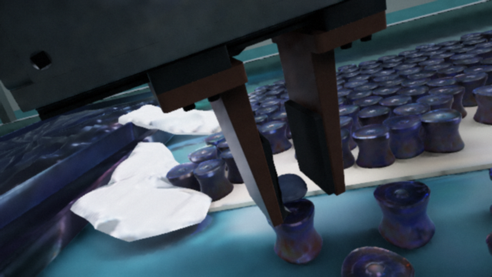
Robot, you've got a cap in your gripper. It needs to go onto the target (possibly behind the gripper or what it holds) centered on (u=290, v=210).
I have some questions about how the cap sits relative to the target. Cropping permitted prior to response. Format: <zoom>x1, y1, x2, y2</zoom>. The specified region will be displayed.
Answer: <zoom>260, 160, 360, 260</zoom>
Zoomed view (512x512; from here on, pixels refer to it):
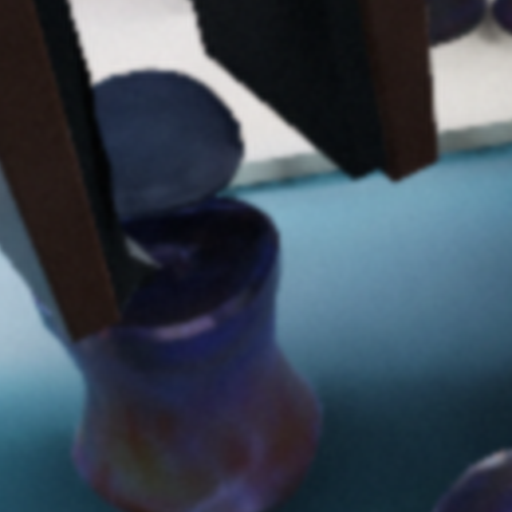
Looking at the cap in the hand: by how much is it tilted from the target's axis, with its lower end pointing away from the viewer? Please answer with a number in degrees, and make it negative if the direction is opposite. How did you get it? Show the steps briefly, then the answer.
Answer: Lower end at [134, 149]
10 mm back along its center line: [115, 61]
If it were straight, that would be at [110, 50]
The difference has a component of 9.9 px toward the viewer
At about 4.67 px/mm, that's 9.9 / 4.67 = 2.1 mm
Its upper end leans asin(2.1 / 10) = 12° that way, so its lower end points away from the viewer
Answer: +12
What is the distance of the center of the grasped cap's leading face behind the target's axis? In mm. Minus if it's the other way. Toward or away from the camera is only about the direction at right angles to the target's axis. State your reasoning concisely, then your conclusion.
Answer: Lower end at [134, 149], target at [155, 260]
Gap along the axis ≈ 9.8 mm
Pushed straight on, it lands at [158, 243]
Its miss has a component of 15.6 px away from the viewer
Scale that way ≈ 5.66 px/mm
Offset = 15.6 / 5.66 = 2.8 mm
Answer: +2.8
